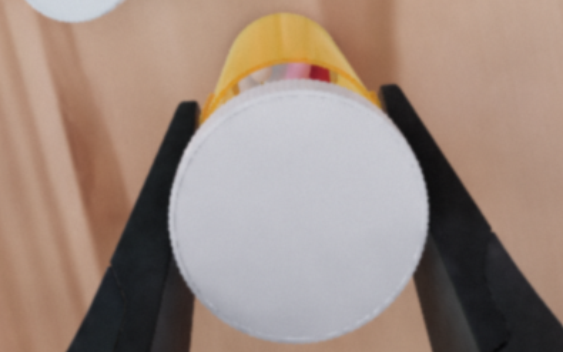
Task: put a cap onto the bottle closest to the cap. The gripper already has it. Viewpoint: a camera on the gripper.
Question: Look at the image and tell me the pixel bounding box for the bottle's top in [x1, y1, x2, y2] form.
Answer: [198, 59, 388, 245]
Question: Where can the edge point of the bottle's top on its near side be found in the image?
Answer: x=282, y=58
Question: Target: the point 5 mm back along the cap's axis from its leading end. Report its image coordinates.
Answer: x=299, y=214
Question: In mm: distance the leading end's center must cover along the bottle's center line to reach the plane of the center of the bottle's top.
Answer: 15 mm
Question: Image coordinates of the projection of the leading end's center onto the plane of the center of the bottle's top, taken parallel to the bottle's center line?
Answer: x=293, y=161
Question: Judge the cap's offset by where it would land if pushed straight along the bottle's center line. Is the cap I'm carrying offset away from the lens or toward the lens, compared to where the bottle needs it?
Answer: It's offset away from the lens.
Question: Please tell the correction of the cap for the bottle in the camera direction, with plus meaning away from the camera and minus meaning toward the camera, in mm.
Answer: -2 mm
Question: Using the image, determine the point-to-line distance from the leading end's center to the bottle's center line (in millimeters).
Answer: 2
